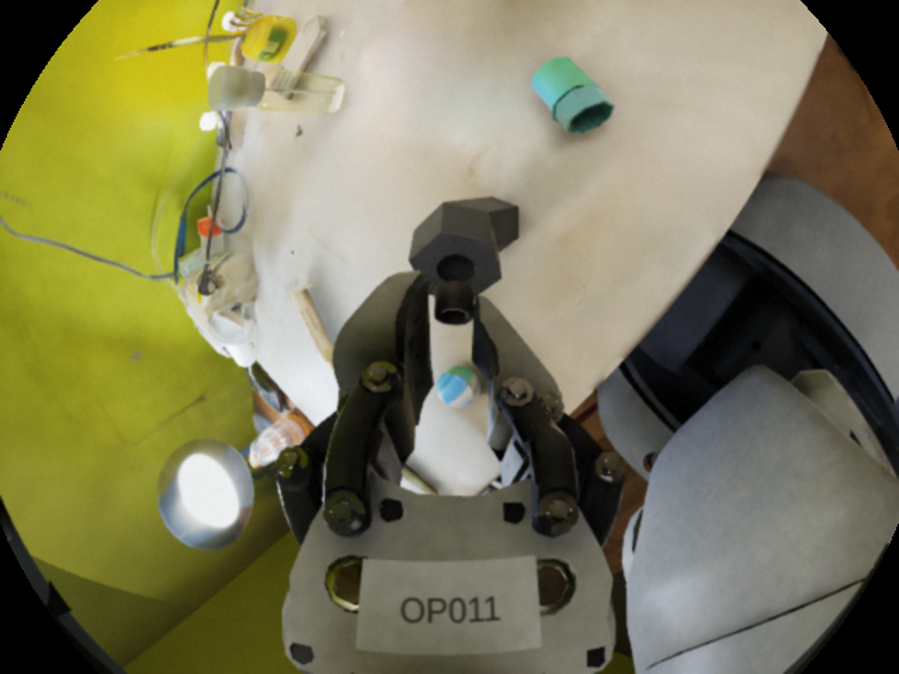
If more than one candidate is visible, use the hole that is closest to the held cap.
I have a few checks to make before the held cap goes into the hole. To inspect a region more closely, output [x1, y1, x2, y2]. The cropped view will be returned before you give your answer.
[380, 200, 530, 350]
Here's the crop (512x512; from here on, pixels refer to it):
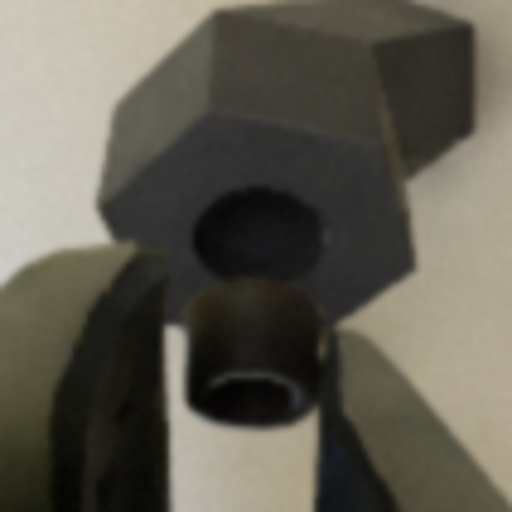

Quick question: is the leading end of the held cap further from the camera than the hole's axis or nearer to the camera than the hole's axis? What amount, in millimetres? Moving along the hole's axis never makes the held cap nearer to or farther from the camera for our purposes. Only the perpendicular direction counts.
nearer, 3 mm

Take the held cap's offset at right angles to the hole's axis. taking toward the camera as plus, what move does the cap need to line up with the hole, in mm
-3 mm

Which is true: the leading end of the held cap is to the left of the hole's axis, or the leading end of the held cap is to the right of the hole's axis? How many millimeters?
left, 1 mm

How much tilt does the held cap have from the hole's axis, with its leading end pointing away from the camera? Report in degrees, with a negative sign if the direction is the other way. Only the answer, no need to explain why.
-12
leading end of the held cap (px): [253, 317]
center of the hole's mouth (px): [259, 240]
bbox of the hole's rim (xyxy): [193, 188, 326, 288]
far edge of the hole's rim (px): [258, 288]
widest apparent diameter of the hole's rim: 133 px
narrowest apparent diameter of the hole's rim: 100 px
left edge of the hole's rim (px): [192, 239]
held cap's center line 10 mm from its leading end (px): [251, 392]
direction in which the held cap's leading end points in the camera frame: [0.02, -0.90, 0.44]
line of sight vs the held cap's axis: 56°
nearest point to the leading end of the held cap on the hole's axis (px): [257, 338]
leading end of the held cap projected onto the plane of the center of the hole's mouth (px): [255, 220]
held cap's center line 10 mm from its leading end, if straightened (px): [251, 380]
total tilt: 12°
